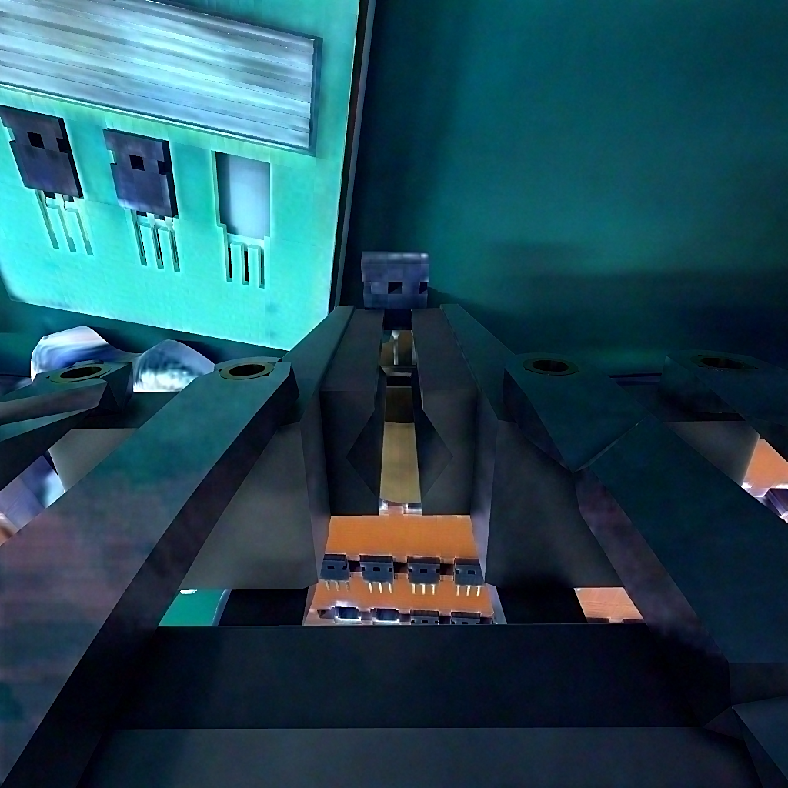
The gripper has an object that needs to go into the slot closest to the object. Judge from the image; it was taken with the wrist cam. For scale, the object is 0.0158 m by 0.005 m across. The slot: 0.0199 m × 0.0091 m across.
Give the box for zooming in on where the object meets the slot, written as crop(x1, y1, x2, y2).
crop(270, 200, 500, 430)
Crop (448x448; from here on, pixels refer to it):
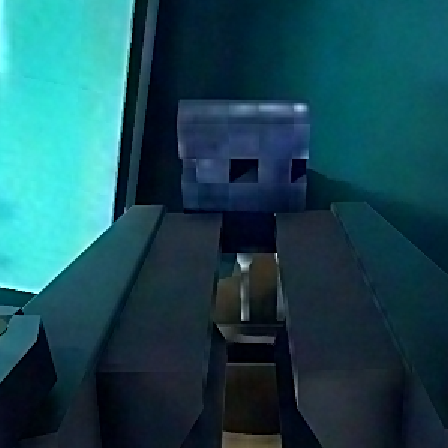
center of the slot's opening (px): [264, 344]
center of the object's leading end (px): [245, 319]
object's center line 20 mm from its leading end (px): [244, 218]
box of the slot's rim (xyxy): [197, 326, 330, 363]
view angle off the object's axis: 42.6°
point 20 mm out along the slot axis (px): [262, 228]
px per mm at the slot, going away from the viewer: 3.9
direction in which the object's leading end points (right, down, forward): [0.01, 0.62, 0.78]
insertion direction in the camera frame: [0.04, 0.77, 0.63]
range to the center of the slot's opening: 12.7 cm
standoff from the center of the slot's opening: 2.7 mm
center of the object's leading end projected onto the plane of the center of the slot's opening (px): [245, 333]
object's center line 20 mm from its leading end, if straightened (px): [240, 201]

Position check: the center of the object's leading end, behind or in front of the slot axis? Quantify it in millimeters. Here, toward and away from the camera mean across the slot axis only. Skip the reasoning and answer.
3.0 mm behind

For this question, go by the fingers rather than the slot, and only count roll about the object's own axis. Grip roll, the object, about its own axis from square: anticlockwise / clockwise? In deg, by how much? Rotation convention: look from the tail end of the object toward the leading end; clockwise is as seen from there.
1.2° clockwise

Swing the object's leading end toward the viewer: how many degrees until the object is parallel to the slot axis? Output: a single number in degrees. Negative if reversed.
12.2

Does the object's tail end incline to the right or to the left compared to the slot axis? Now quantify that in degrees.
1.5° right

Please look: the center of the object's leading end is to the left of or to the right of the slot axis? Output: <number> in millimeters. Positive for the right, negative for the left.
-2.9

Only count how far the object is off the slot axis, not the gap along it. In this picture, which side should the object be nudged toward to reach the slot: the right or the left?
It should be nudged toward the right.

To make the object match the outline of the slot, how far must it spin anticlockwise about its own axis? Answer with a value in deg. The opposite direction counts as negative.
-2.5

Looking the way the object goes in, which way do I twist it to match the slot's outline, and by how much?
Clockwise, 2.5°
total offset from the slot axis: 4.2 mm
